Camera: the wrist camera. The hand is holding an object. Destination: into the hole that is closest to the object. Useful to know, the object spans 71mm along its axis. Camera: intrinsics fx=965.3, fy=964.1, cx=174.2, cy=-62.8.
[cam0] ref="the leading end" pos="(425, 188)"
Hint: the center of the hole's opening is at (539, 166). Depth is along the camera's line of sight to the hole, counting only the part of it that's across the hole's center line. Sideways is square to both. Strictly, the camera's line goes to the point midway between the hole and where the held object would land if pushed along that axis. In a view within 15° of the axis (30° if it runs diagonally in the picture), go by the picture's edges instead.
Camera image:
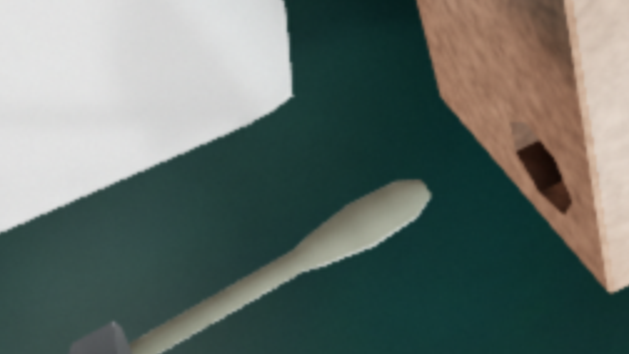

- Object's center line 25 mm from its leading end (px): (198, 317)
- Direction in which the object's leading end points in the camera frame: [0.88, -0.47, 0.08]
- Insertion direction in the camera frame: [0.91, -0.41, 0.07]
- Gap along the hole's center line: 11.7 mm
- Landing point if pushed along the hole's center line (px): (531, 137)
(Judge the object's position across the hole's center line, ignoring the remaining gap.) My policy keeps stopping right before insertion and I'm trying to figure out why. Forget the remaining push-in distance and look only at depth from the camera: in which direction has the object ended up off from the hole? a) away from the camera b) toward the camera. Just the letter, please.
b
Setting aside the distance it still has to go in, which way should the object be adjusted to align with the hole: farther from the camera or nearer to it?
Farther
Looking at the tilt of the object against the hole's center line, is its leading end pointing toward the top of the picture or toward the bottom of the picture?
Up
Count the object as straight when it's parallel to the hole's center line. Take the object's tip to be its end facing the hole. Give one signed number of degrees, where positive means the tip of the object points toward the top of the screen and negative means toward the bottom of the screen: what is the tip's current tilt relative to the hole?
4.1
